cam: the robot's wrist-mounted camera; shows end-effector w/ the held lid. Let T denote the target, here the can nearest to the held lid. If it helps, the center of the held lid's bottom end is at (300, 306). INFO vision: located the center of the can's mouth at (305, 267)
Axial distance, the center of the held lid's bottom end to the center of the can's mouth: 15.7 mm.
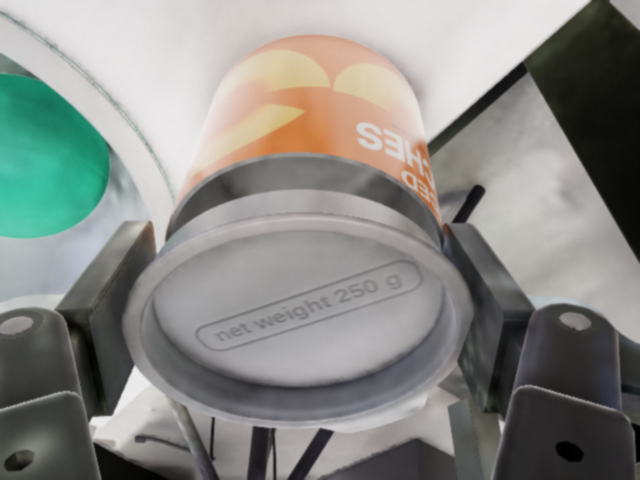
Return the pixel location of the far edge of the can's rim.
(299, 346)
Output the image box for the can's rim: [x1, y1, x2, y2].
[170, 156, 441, 346]
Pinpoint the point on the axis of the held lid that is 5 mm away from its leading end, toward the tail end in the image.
(300, 326)
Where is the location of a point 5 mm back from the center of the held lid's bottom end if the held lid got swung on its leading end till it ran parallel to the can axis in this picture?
(298, 326)
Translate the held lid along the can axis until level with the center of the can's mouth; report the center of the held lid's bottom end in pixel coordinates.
(304, 252)
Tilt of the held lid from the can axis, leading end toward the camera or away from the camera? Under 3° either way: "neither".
neither
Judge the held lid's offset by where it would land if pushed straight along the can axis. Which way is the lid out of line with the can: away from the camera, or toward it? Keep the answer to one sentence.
It is out of line toward the camera.
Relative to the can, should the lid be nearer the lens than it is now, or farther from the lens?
Farther
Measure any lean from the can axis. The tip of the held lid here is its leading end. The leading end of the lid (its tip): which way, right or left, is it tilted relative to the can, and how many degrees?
Left, 4.6°
